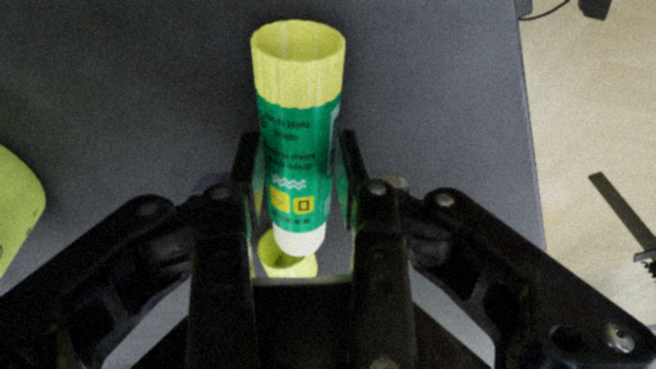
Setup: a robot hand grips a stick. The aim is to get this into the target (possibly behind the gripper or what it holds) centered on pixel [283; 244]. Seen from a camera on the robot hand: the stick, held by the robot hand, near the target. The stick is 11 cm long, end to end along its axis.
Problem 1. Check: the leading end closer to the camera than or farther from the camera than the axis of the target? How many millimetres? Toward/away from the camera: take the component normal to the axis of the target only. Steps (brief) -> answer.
Leading end at [299, 237], target at [283, 244]
Gap along the axis ≈ 8.6 mm
Pushed straight in, it lands at [302, 246]
Its miss has a component of 7.5 px closer to the camera
Scale that way ≈ 1.47 px/mm
Offset = 7.5 / 1.47 = 5.1 mm
Answer: 5.1 mm closer

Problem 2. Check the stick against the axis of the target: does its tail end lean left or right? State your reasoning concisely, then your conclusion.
Leading end at [299, 237]
50 mm back along its center line: [299, 172]
If it were straight, that would be at [279, 172]
The difference has a component of 18.9 px right
At about 2.28 px/mm, that's 18.9 / 2.28 = 8.3 mm
Its tail end leans asin(8.3 / 50) = 10° that way, so its leading end points left
Answer: right
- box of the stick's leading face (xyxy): [276, 219, 322, 257]
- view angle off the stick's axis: 35°
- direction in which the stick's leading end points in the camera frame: [-0.06, 0.68, 0.73]
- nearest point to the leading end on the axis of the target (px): [280, 236]
